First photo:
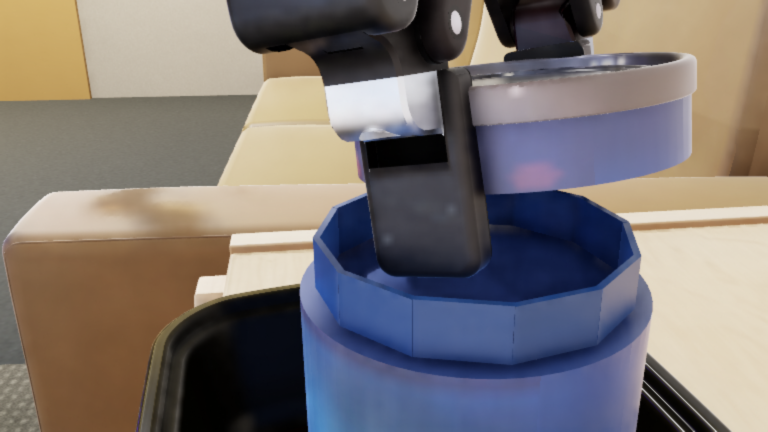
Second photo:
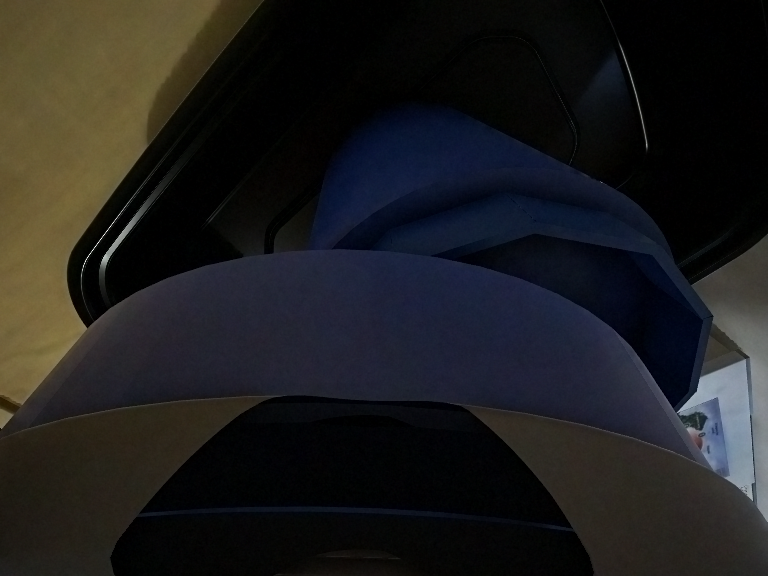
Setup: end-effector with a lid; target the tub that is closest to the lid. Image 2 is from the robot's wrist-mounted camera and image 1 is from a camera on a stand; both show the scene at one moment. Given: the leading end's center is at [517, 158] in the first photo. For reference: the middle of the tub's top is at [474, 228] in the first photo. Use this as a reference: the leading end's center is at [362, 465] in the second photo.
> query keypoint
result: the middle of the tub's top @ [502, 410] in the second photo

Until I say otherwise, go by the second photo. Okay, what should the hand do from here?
Tilt the lid's back end 7 deg to the right and 7 deg toward the viewer, pivoting on its leading end. Move the lid 22 mm to the right and 6 mm away from the viewer. Then push it straight on.
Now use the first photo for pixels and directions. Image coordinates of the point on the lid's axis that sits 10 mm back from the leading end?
[515, 114]
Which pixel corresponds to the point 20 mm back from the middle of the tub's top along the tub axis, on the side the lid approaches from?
[478, 135]
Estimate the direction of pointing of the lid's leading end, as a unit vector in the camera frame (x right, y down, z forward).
[0.10, 0.97, 0.24]
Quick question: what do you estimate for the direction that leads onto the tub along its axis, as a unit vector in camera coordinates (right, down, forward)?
[0.01, 0.93, 0.38]
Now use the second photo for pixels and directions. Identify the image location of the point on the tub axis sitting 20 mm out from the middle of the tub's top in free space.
[561, 546]
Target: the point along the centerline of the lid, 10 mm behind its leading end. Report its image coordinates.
[358, 551]
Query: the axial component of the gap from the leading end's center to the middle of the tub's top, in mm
9
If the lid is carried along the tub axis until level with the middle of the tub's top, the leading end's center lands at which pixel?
[361, 414]
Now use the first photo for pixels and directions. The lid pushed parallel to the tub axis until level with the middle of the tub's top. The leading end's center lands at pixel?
[515, 194]
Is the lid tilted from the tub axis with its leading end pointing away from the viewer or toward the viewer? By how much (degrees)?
7 deg toward
